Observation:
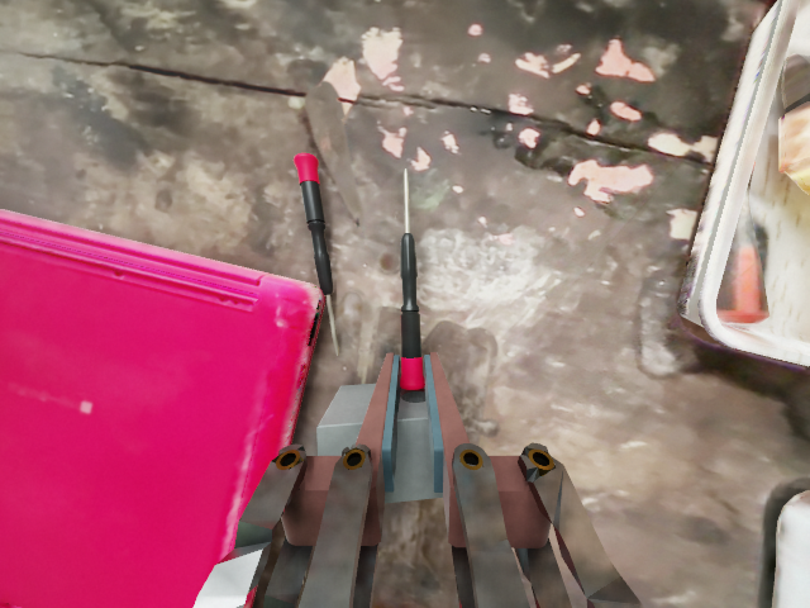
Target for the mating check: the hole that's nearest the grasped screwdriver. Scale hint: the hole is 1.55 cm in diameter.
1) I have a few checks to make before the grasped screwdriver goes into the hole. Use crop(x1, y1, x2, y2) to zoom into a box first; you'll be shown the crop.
crop(360, 280, 510, 430)
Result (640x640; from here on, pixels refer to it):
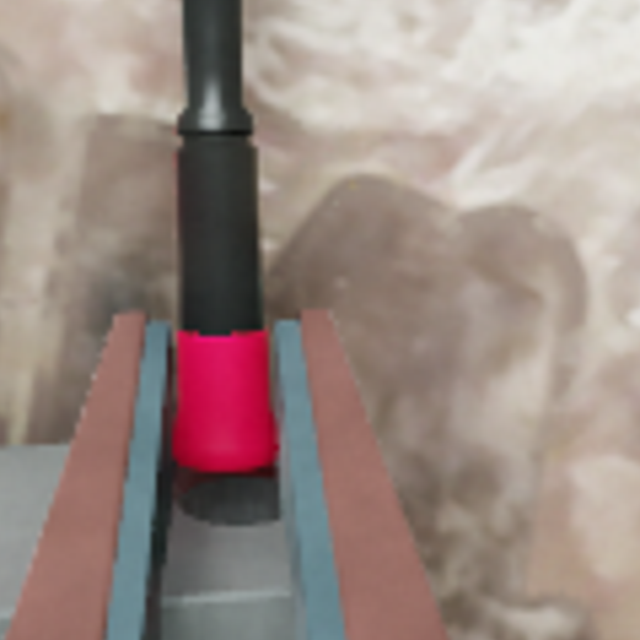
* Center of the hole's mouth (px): (240, 499)
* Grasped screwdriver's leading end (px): (226, 455)
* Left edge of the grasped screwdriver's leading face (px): (169, 456)
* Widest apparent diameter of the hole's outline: 126 px
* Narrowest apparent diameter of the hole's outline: 49 px
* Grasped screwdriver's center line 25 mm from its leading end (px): (219, 257)
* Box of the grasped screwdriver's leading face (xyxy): [169, 440, 283, 472]
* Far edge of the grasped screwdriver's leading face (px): (225, 440)
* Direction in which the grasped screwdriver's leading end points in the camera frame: [0.03, 1.00, -0.07]
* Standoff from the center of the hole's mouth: 4 mm
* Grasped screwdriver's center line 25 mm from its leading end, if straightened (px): (218, 258)
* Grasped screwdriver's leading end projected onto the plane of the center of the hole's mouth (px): (227, 487)
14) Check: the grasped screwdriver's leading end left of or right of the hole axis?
Left
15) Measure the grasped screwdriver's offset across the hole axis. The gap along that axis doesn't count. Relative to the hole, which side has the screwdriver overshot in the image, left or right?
Left
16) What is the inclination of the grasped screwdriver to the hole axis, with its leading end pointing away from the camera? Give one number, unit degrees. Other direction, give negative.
-4
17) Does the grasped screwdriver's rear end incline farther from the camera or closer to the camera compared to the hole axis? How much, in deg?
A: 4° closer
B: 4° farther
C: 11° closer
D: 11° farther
B
